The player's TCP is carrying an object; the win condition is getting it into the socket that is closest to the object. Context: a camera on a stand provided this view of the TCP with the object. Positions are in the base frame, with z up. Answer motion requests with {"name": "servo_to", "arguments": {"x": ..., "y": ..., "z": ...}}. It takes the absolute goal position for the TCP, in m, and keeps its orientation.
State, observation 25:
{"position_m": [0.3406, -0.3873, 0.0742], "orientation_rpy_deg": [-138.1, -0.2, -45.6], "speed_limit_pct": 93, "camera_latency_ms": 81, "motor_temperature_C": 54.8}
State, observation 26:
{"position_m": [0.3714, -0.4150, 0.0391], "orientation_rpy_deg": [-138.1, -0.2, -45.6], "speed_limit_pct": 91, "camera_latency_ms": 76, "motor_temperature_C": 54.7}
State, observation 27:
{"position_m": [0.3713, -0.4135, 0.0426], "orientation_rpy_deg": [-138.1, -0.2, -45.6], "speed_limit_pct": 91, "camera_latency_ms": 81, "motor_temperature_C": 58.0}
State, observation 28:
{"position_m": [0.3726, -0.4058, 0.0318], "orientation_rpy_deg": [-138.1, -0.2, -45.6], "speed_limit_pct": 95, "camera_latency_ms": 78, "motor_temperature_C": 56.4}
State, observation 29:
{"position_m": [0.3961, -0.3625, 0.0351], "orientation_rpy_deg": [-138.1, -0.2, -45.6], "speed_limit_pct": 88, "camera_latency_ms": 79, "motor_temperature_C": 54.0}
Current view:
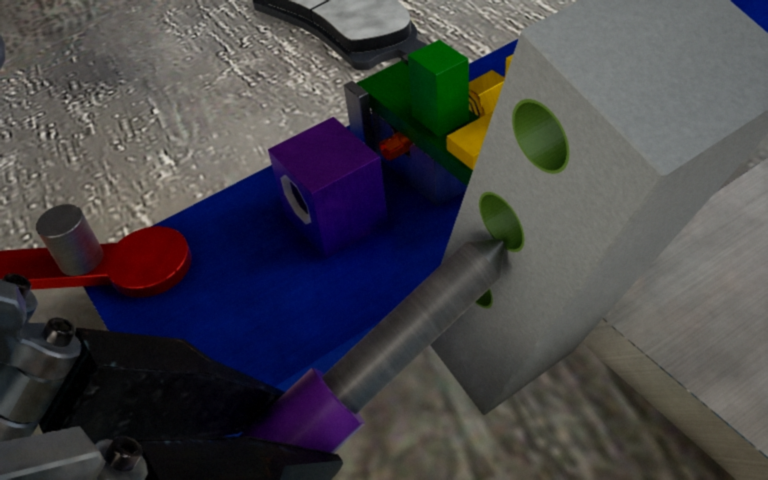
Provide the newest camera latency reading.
79 ms

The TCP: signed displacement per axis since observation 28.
[0.0235, 0.0433, 0.0033]

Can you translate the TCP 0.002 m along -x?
{"name": "servo_to", "arguments": {"x": 0.3941, "y": -0.3625, "z": 0.0351}}
